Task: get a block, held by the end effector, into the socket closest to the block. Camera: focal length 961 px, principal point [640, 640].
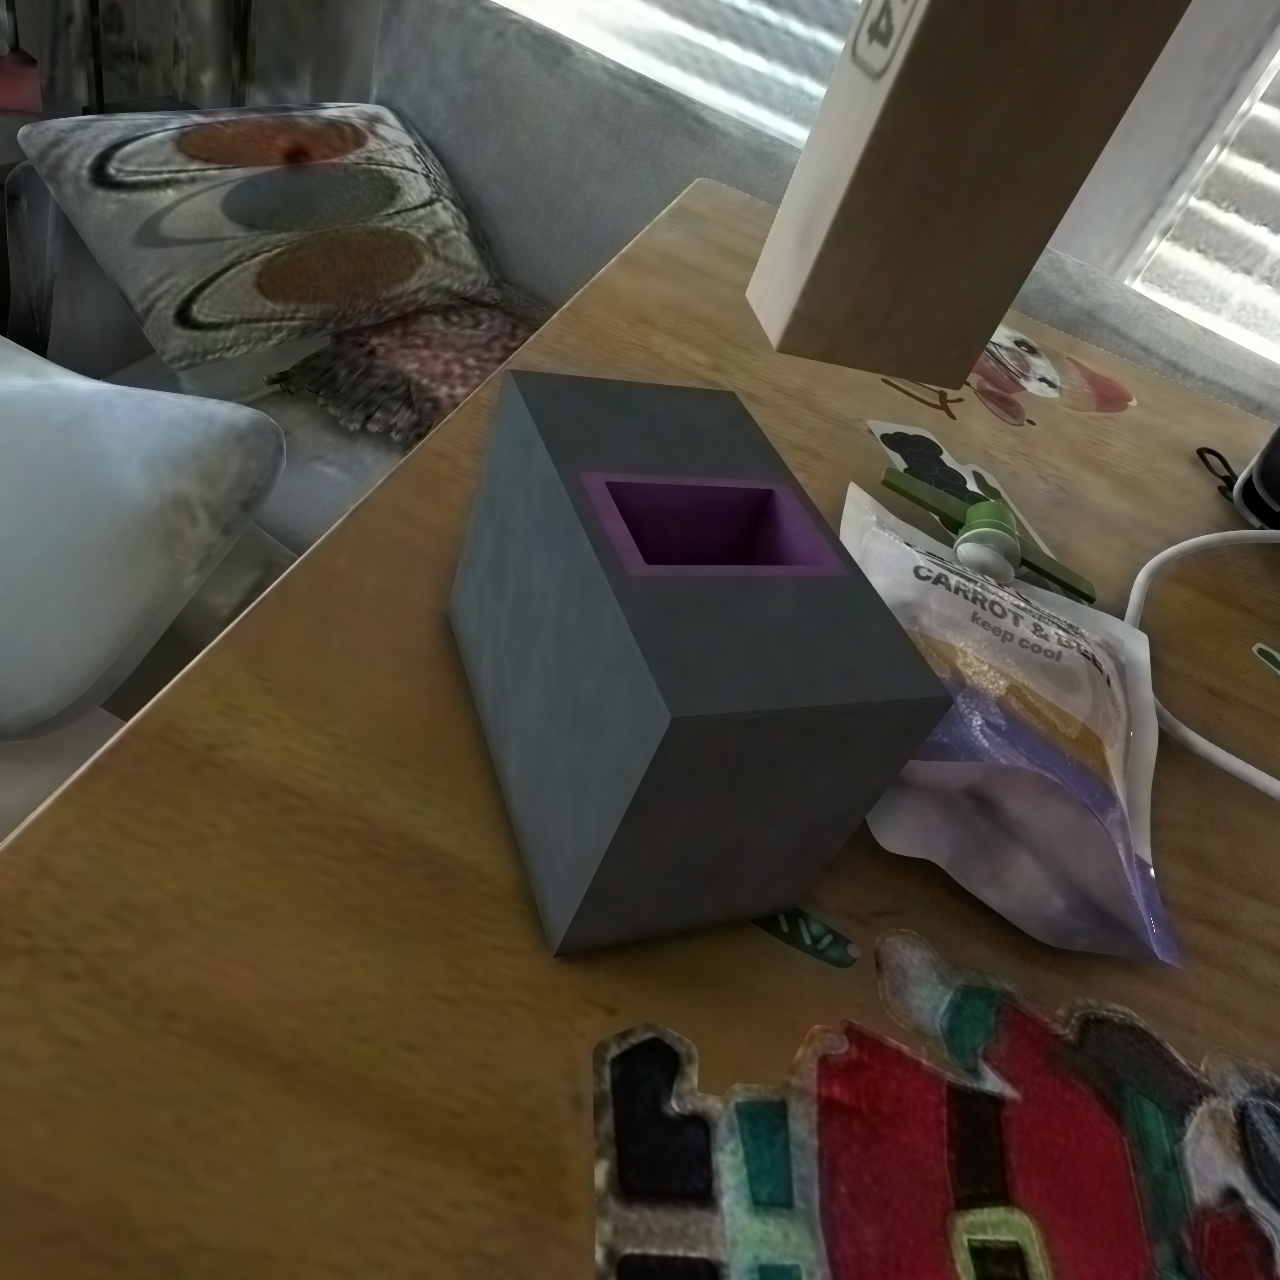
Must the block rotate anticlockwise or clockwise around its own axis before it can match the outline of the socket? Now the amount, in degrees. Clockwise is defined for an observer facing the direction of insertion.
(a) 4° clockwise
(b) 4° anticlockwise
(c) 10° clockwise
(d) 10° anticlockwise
d

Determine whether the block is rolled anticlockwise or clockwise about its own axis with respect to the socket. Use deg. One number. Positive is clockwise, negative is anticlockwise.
10

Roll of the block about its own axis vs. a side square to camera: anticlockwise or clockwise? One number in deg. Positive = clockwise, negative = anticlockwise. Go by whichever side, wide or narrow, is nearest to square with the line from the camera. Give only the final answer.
-31

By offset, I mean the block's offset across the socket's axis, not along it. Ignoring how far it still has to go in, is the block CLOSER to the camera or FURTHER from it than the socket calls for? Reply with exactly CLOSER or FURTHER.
CLOSER

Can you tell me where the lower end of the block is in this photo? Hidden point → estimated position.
[851, 343]

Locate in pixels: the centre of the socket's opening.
[715, 523]

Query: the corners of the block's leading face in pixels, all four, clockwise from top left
[743, 295], [917, 335], [960, 392], [774, 353]

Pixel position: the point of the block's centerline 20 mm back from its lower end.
[935, 173]

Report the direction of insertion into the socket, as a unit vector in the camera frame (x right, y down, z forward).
[-0.30, 0.70, 0.65]

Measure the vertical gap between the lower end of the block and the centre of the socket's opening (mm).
32 mm

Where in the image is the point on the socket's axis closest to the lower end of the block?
[809, 316]

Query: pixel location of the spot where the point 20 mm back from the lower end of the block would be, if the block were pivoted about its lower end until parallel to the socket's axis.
[935, 173]

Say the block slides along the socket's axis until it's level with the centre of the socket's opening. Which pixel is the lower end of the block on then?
[749, 550]
